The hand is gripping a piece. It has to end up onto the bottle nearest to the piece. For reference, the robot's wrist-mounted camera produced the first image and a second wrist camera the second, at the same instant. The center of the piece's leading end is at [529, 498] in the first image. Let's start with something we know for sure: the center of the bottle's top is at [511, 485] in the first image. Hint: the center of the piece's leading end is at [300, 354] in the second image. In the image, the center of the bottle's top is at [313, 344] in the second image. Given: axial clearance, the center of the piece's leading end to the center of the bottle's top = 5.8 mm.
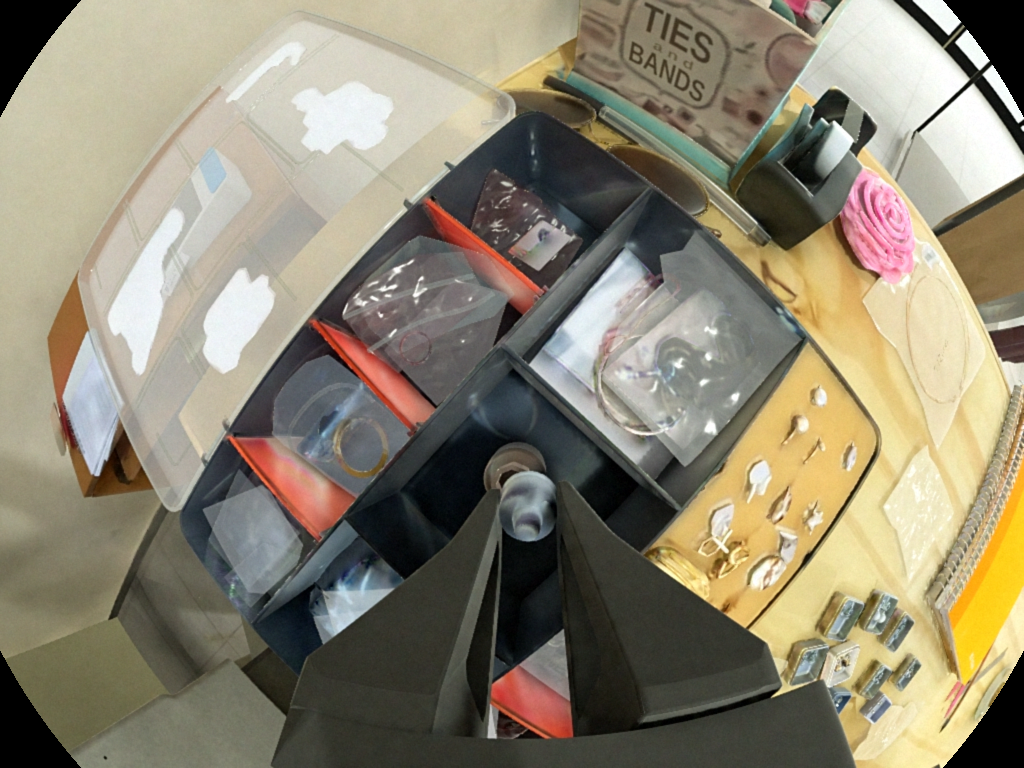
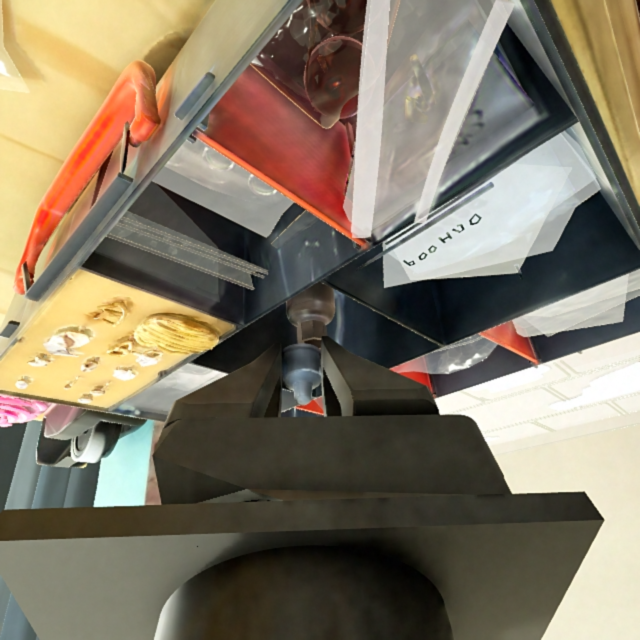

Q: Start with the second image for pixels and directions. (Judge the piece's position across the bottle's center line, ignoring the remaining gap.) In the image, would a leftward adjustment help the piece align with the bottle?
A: No
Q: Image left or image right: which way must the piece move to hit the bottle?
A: Image right
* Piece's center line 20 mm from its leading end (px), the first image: [527, 528]
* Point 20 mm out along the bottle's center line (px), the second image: [316, 389]
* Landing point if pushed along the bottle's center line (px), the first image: [530, 494]
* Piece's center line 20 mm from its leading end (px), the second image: [302, 397]
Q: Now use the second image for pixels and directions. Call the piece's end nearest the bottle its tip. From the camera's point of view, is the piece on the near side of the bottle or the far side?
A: The near side.
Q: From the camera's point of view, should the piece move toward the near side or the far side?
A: Toward the far side.
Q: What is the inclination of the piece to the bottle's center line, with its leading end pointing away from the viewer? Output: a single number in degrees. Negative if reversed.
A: +9.5
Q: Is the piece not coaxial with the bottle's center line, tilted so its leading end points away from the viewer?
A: Yes
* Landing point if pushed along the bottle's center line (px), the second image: [299, 342]
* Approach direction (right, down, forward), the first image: [0.07, 0.08, 0.99]
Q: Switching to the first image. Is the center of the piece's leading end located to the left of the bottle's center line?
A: No
